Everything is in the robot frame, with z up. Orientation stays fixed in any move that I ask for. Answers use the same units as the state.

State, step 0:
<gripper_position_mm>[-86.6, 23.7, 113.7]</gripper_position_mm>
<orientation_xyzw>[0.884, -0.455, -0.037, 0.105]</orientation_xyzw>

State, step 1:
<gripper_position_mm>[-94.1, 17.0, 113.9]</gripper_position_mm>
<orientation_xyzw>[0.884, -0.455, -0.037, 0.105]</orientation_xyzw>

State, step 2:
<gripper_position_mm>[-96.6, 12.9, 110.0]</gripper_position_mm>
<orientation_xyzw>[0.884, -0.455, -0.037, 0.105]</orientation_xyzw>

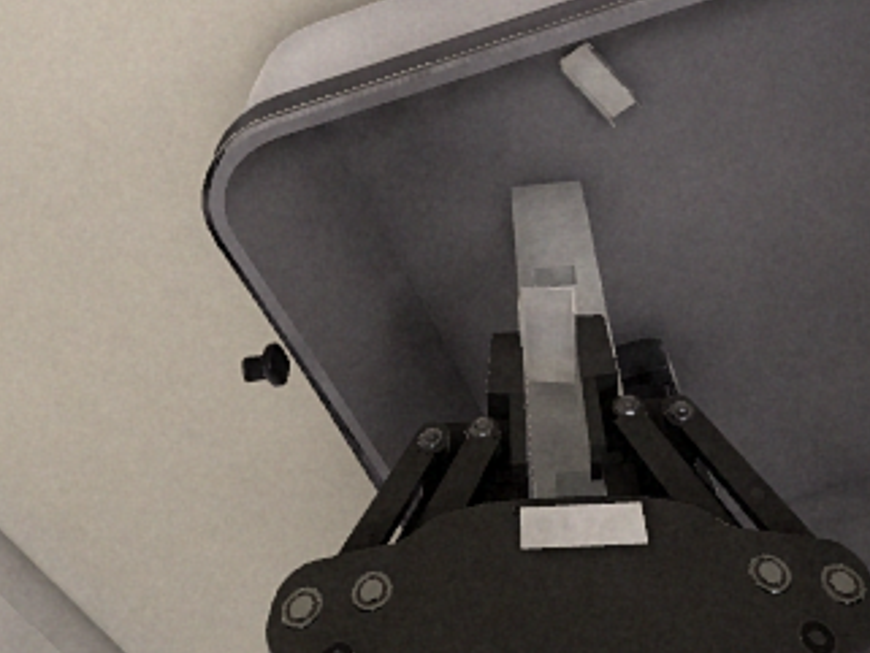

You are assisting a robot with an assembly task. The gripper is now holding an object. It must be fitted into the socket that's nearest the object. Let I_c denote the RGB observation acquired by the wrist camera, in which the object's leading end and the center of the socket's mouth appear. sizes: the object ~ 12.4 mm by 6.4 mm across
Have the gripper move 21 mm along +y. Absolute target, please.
[-96.6, 33.9, 110.0]
